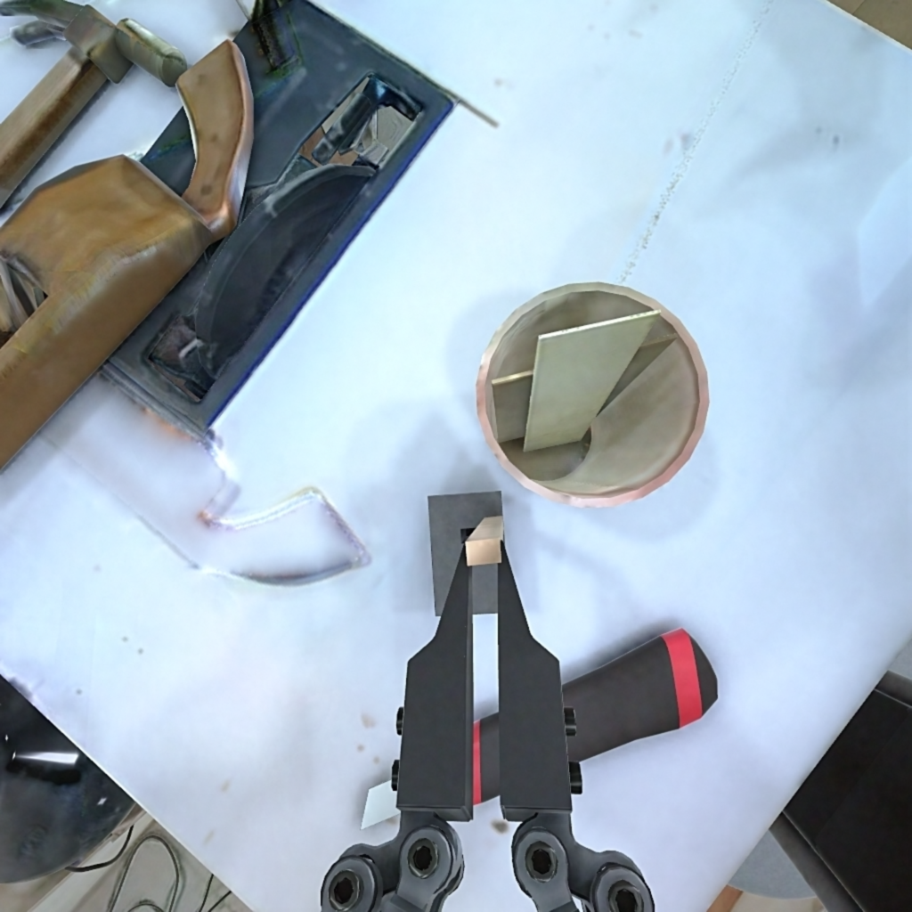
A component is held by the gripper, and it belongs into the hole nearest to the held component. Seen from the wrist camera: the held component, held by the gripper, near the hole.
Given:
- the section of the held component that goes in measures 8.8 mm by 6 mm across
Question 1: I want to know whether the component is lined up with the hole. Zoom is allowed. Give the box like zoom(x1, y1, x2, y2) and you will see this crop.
zoom(410, 450, 520, 560)
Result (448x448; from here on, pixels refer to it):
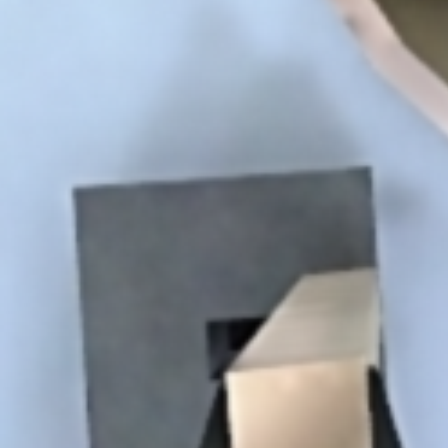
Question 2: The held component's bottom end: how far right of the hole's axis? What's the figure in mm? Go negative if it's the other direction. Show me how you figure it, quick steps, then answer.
Leading end at (342, 297), hole at (248, 348)
Gap along the axis ≈ 3.6 mm
Pushed straight in, it lands at (342, 295)
Its miss has a component of 94.3 px right
Scale that way ≈ 8.55 px/mm
Offset = 94.3 / 8.55 = 11.0 mm
Answer: 11.0
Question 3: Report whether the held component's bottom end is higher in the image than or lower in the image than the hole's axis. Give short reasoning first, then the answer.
Leading end at (342, 297), hole at (248, 348)
Gap along the axis ≈ 3.6 mm
Pushed straight in, it lands at (342, 295)
Its miss has a component of 53.3 px up in the image
Scale that way ≈ 8.61 px/mm
Offset = 53.3 / 8.61 = 6.2 mm
Answer: higher
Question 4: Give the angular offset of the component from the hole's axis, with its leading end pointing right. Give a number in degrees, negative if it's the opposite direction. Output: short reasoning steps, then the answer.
Leading end at (342, 297)
50 mm back along its center line: (327, 333)
If it were straight, that would be at (339, 332)
The difference has a component of 11.4 px left
At about 11.02 px/mm, that's 11.4 / 11.02 = 1.0 mm
Its rear end leans asin(1.0 / 50) = 1° that way, so its leading end points right
Answer: 1
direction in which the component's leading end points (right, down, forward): [0.10, 0.07, 0.99]
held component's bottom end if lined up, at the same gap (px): (246, 351)
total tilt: 1°
